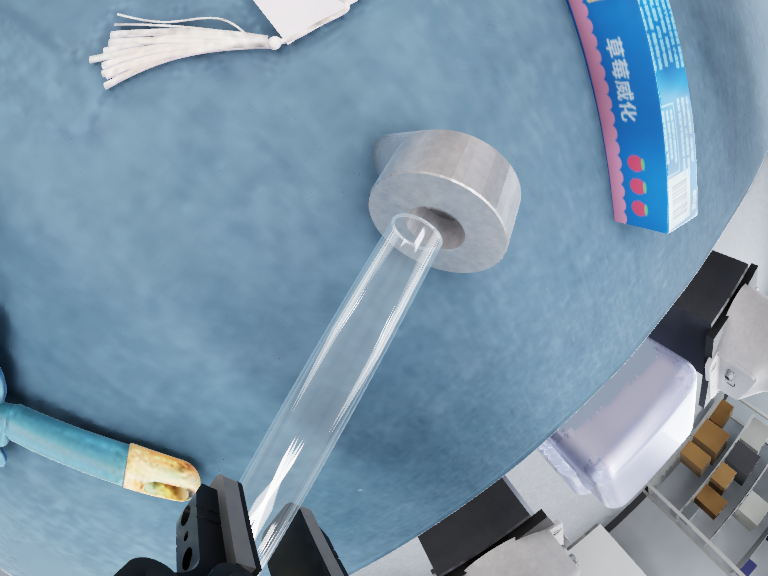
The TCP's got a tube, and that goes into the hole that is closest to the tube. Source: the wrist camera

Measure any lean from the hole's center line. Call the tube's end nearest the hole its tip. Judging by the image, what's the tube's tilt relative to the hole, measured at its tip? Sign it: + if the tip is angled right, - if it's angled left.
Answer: 3°
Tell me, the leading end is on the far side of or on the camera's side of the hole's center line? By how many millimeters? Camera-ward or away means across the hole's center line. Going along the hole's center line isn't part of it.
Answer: camera's side, 0.8 mm
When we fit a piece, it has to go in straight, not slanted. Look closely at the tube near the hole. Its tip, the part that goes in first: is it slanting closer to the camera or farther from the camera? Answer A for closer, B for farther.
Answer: A
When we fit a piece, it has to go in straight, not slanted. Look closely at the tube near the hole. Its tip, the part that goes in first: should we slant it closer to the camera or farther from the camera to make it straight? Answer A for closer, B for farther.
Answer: B
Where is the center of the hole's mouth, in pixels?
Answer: (434, 228)
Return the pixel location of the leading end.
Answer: (417, 231)
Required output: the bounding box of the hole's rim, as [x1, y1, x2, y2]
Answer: [405, 206, 465, 249]
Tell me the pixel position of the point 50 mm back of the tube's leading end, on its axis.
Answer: (348, 354)
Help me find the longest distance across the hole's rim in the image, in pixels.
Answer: 63 px
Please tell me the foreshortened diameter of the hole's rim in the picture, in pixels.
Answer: 37 px
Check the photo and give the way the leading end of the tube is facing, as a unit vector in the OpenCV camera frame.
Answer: [0.46, -0.82, 0.33]
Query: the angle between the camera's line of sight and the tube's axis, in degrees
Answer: 60°
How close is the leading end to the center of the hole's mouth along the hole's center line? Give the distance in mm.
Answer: 5.0 mm
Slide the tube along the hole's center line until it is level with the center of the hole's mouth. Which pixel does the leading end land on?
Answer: (422, 221)
